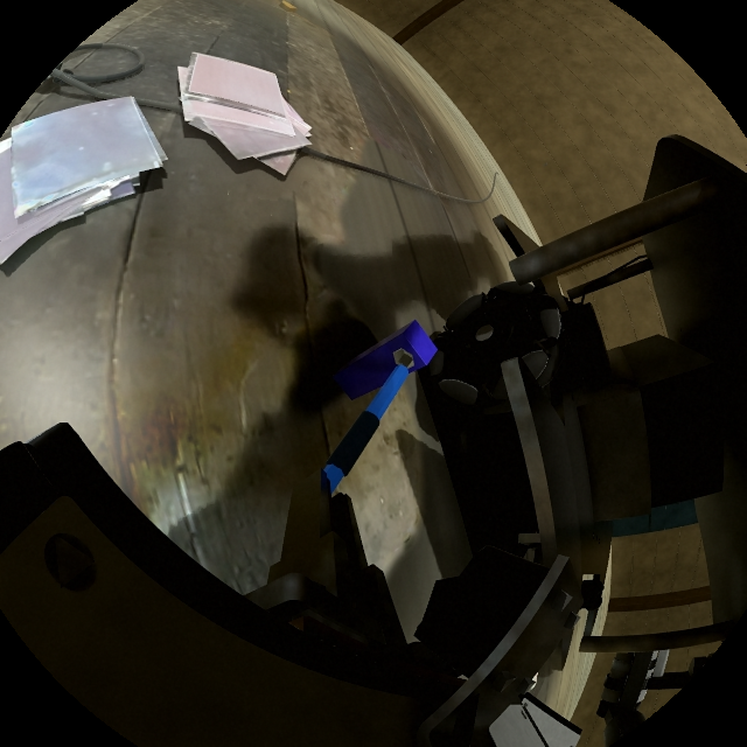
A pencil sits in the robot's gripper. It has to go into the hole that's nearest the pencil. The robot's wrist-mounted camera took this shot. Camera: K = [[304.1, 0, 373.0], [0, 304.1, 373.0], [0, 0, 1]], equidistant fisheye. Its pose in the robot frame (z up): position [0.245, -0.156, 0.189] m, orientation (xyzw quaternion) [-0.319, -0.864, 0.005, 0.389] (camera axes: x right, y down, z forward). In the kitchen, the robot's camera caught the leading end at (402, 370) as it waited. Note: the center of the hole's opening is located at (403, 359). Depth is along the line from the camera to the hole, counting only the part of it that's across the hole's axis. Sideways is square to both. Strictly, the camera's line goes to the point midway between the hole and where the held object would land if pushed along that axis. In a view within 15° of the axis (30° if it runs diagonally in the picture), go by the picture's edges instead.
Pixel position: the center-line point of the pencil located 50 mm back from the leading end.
(365, 425)
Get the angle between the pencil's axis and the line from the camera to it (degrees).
44°
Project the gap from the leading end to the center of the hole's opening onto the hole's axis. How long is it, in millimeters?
5.6 mm
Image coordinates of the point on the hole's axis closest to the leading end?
(400, 363)
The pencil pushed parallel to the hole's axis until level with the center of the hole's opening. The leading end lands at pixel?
(406, 365)
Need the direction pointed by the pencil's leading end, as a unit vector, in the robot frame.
[-1.00, -0.06, -0.02]
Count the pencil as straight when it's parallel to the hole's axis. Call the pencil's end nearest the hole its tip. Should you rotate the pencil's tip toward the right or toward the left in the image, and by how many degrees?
Toward the right, 4°
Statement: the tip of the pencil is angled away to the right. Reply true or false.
false
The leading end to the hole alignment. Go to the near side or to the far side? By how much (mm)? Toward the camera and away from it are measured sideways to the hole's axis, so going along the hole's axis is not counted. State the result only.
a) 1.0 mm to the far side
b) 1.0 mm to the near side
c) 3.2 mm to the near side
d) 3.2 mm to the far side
c
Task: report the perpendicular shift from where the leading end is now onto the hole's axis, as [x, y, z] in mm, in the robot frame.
[0.0, -4.7, 1.4]
